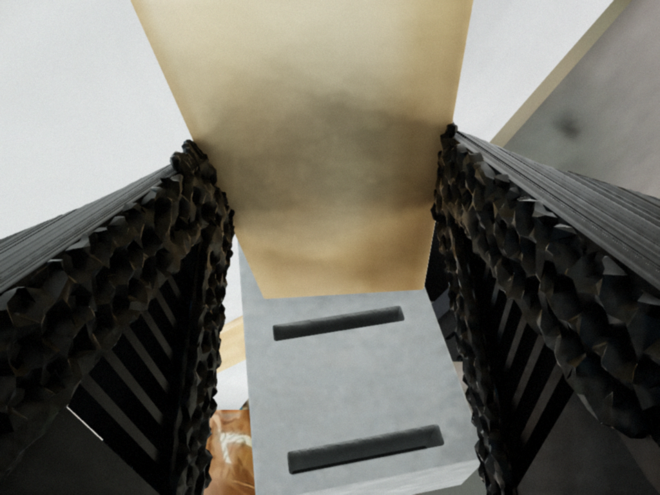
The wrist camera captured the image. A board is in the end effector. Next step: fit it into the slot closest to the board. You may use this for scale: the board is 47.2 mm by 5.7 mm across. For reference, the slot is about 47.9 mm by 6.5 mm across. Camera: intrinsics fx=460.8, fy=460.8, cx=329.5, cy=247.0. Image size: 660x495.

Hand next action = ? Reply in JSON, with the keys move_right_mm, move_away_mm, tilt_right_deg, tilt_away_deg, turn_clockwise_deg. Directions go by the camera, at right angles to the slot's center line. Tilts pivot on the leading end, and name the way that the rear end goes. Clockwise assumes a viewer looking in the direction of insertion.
{"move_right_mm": -0.8, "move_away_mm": 7.0, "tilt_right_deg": 5, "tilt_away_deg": 5, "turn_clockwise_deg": -9}
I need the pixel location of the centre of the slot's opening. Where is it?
[339, 322]
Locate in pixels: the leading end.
[342, 286]
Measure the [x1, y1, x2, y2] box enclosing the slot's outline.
[272, 305, 405, 341]
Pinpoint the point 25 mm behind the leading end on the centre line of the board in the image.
[336, 239]
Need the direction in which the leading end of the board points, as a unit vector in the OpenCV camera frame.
[0.09, 0.55, 0.83]
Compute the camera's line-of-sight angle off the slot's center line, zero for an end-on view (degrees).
29
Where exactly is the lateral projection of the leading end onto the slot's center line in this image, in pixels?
[340, 267]
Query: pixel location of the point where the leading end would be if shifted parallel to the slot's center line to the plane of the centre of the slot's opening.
[340, 340]
